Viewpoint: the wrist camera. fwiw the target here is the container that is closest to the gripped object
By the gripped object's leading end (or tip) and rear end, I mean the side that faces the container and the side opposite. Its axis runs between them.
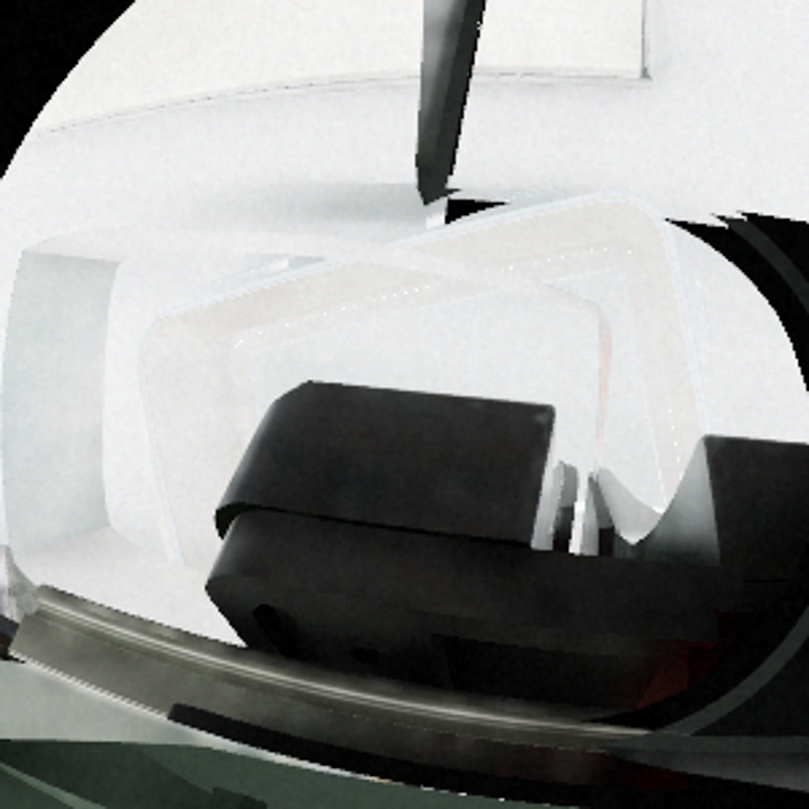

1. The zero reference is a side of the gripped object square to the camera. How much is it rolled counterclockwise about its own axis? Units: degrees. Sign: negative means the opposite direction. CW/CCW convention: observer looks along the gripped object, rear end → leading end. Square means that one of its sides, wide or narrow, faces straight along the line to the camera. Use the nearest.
-24
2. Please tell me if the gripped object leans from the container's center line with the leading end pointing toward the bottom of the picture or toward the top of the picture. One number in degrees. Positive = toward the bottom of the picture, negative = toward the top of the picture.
-2
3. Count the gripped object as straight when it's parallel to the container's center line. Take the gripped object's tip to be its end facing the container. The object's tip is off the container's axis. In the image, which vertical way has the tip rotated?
Up
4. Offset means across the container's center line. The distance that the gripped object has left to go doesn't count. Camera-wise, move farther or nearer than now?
Nearer
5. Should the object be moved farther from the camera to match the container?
No
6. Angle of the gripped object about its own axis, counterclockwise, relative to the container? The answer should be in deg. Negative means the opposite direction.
-19
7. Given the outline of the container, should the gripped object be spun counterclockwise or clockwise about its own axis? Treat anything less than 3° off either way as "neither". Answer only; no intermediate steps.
counterclockwise
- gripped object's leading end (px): (303, 438)
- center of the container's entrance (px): (387, 442)
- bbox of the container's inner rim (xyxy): [138, 191, 724, 632]
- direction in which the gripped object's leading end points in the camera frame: [0.13, -0.09, 0.99]
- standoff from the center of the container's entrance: 5.6 mm
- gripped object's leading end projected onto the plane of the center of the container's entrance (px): (312, 436)
